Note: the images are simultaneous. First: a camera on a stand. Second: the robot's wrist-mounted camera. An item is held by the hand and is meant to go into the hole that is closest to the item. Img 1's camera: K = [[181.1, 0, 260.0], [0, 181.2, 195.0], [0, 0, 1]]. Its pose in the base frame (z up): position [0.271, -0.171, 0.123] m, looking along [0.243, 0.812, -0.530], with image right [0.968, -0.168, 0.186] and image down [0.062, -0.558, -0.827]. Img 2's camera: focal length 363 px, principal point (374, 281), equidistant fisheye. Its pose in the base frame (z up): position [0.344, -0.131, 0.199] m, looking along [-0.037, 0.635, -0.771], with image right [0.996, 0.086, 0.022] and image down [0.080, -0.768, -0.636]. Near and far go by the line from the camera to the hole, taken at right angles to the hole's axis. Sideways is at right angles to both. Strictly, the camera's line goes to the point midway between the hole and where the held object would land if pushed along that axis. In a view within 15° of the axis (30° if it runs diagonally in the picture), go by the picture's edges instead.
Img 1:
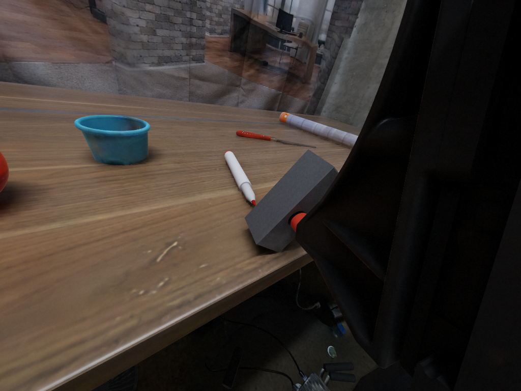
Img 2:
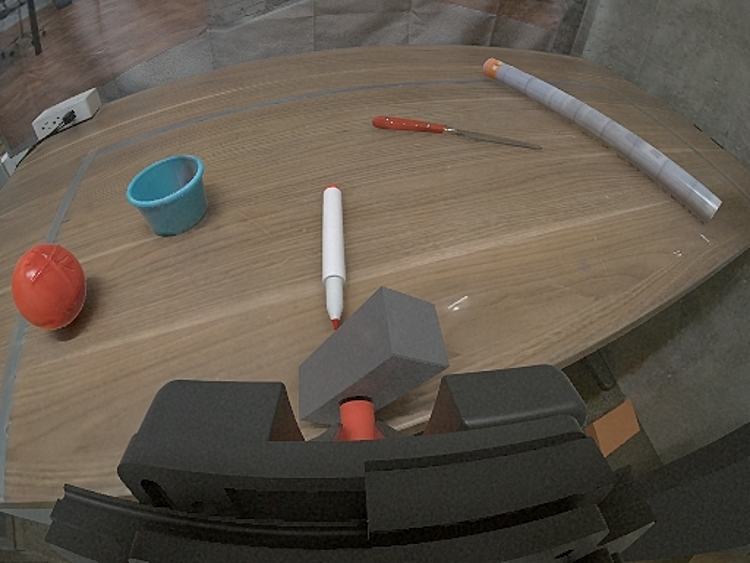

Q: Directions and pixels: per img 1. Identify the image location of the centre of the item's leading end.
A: (299, 220)
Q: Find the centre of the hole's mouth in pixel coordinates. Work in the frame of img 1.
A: (297, 219)
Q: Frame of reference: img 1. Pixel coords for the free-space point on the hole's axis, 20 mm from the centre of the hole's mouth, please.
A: (311, 238)
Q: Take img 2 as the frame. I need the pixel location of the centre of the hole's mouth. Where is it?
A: (356, 402)
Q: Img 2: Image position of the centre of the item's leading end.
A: (356, 405)
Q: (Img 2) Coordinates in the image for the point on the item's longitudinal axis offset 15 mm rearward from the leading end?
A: (359, 437)
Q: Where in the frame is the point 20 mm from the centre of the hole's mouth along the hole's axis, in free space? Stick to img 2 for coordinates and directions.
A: (360, 443)
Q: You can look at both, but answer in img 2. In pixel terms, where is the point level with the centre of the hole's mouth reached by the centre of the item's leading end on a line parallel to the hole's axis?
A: (356, 401)
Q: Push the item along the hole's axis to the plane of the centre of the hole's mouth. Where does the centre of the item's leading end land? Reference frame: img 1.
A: (297, 218)
